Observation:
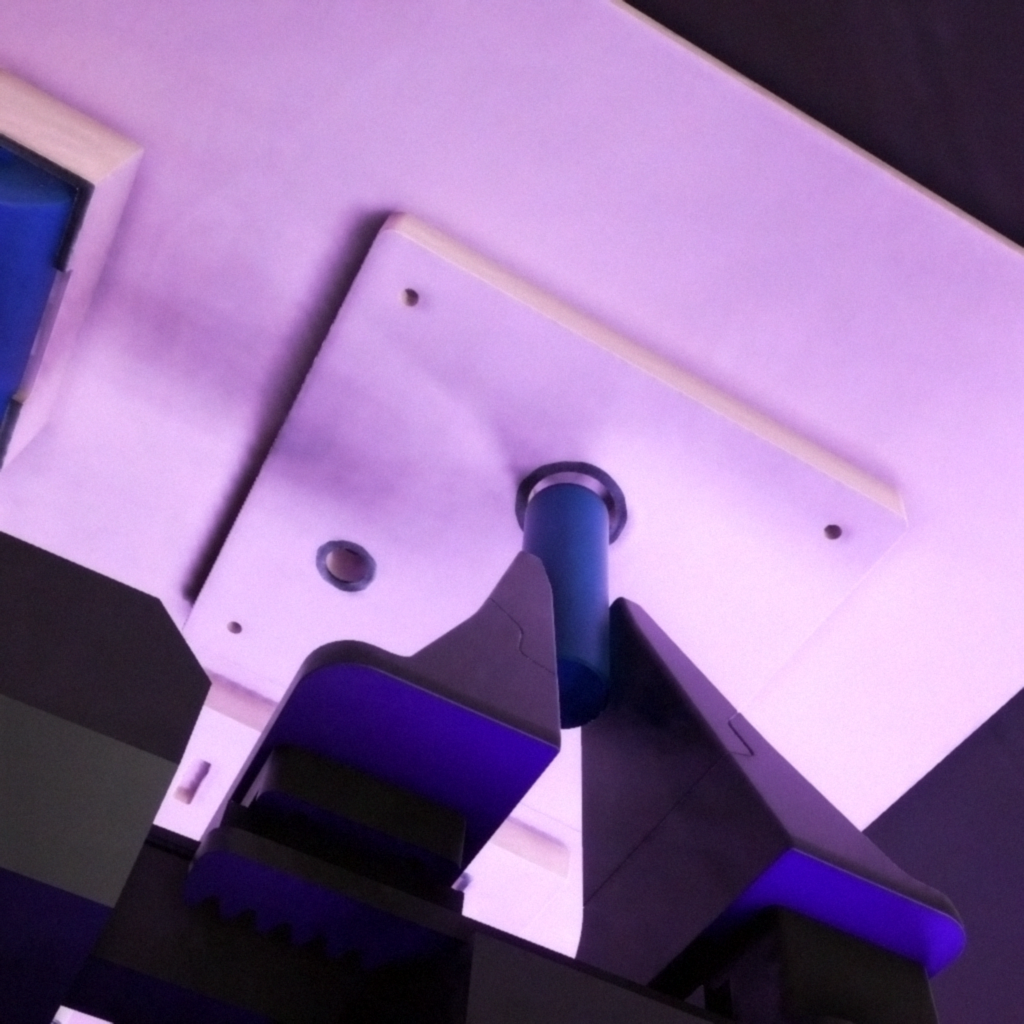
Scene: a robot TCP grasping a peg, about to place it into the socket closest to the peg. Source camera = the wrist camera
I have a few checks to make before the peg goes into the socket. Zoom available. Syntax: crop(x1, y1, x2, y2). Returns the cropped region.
crop(460, 420, 790, 750)
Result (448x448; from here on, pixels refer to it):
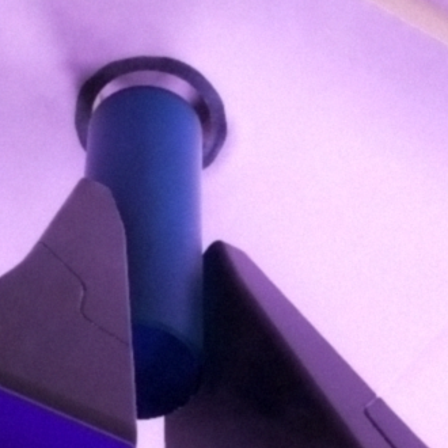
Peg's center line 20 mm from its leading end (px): [141, 217]
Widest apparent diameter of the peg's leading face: 113 px
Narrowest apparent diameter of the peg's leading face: 93 px
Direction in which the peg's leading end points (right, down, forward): [0.06, -0.56, 0.83]
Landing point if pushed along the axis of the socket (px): [147, 118]
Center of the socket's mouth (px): [151, 122]
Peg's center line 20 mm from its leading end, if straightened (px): [129, 214]
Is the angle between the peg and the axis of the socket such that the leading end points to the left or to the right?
Left
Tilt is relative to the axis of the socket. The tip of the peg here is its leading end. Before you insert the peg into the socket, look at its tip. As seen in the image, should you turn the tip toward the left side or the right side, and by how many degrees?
The right side, 5 degrees
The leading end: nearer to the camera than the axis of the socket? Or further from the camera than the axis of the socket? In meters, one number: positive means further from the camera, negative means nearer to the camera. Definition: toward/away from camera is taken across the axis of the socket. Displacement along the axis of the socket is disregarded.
-0.0004
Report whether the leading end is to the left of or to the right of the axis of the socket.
Left
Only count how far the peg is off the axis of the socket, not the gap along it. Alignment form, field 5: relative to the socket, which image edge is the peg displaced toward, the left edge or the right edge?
Left edge
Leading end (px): [145, 130]
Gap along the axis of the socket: 0.0031 m
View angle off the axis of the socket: 33 deg
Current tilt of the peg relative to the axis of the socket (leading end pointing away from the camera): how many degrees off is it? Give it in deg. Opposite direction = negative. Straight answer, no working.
0
